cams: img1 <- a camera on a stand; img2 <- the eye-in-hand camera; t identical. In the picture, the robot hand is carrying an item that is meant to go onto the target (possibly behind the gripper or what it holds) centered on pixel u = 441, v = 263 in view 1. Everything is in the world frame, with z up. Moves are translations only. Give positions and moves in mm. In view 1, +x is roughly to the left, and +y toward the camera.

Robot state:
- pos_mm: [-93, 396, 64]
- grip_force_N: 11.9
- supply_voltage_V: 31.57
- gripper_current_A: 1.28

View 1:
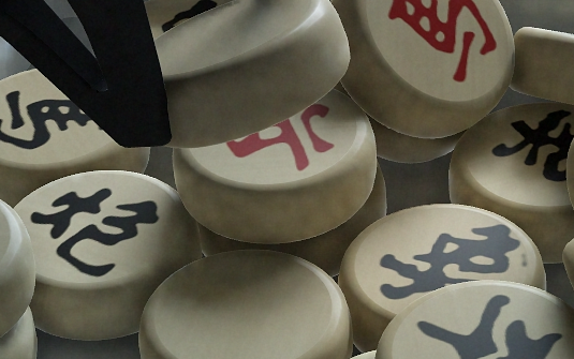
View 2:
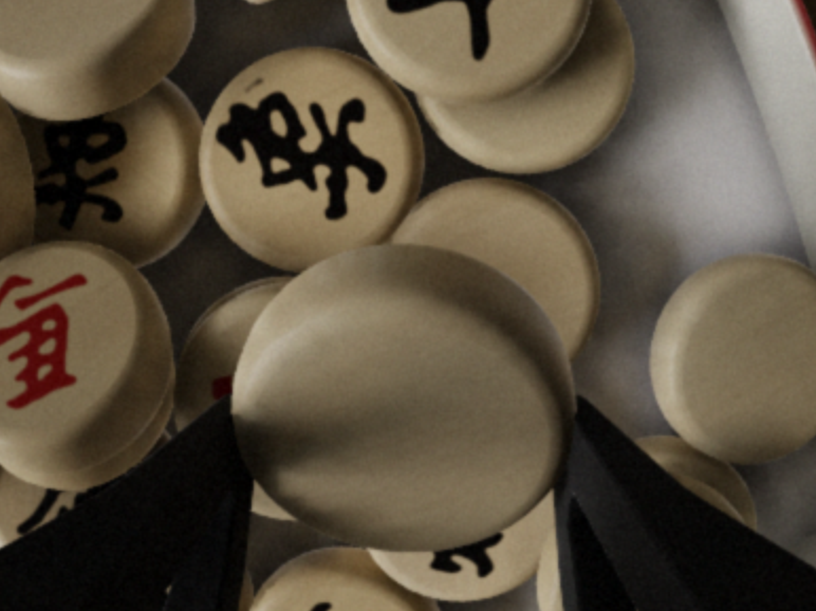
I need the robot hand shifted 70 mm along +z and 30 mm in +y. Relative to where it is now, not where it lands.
[0, 30, 70]
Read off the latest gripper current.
1.28 A
